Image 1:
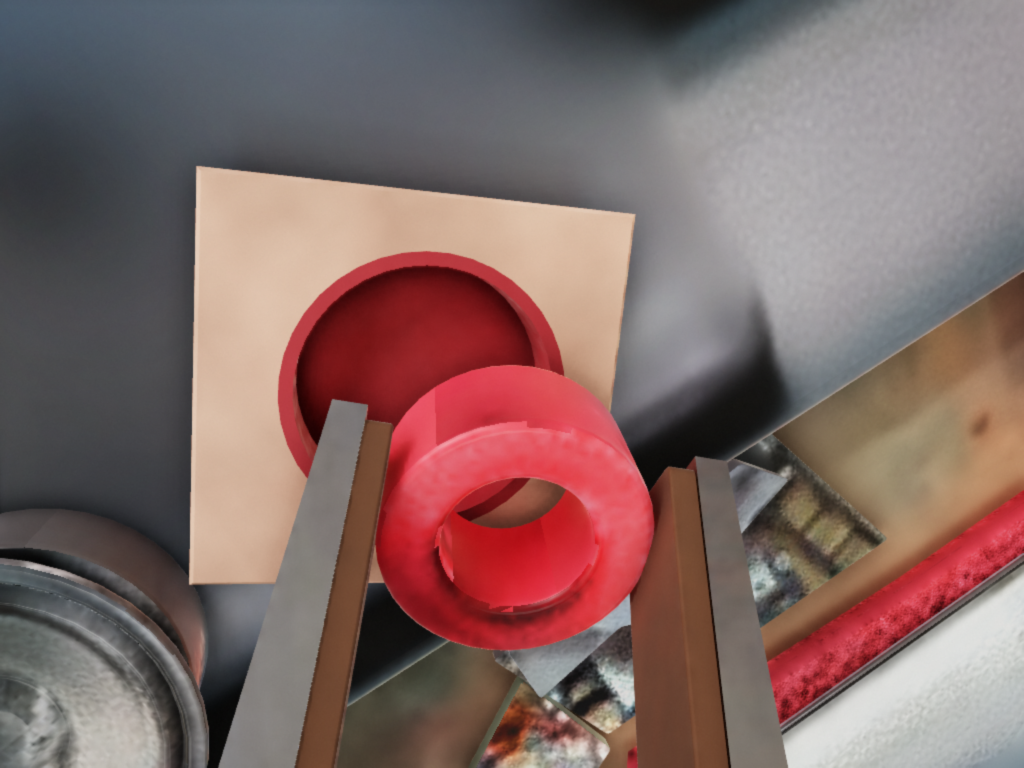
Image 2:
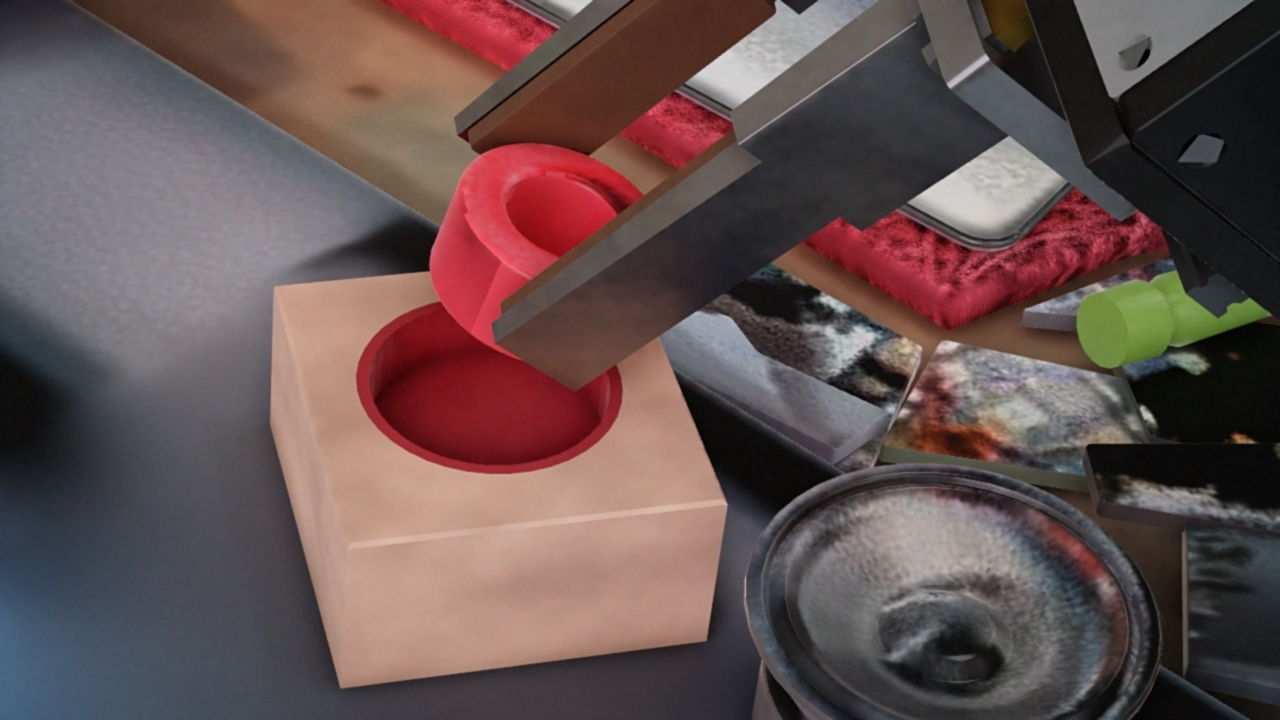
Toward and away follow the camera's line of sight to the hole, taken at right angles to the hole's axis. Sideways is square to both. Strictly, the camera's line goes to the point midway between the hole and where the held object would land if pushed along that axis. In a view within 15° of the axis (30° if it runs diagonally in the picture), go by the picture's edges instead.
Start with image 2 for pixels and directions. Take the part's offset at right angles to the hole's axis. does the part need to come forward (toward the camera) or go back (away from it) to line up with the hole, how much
forward, 11.6 mm
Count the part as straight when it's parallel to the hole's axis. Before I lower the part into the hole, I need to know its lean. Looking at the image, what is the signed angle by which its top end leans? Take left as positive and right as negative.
-14°
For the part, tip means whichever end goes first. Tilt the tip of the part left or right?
Right
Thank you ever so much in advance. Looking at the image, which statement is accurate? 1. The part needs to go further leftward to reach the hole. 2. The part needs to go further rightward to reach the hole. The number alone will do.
1
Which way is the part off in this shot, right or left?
It's off to the right.
